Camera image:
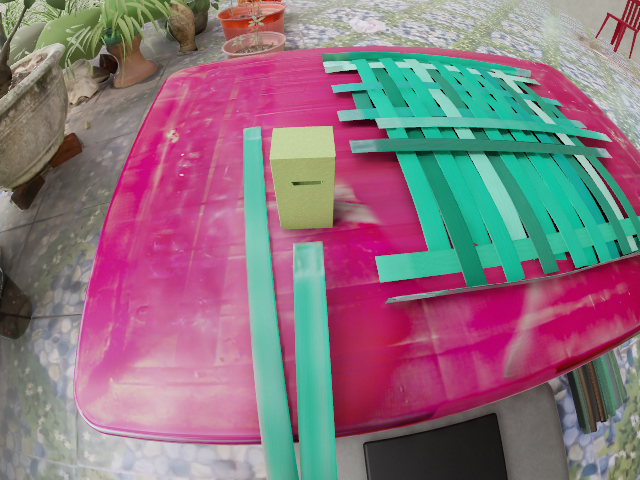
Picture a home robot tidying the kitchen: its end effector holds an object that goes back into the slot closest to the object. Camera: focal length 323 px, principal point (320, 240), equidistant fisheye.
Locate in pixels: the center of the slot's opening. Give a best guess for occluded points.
(307, 183)

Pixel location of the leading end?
(307, 241)

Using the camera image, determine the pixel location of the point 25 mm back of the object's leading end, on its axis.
(309, 285)

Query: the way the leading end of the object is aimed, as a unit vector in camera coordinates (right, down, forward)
[-0.05, -0.86, 0.51]

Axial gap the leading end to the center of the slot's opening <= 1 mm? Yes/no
no

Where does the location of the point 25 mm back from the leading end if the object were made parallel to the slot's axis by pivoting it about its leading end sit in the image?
(308, 284)

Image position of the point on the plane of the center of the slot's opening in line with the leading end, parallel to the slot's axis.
(307, 200)

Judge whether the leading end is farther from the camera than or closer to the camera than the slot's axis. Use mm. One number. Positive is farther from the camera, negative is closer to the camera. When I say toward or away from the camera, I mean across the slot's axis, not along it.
14.1

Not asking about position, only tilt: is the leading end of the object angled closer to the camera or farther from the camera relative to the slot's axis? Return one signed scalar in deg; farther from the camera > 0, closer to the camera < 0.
-4

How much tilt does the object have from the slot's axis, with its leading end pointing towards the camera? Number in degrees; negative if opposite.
4

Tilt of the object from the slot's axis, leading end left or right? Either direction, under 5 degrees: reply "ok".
ok
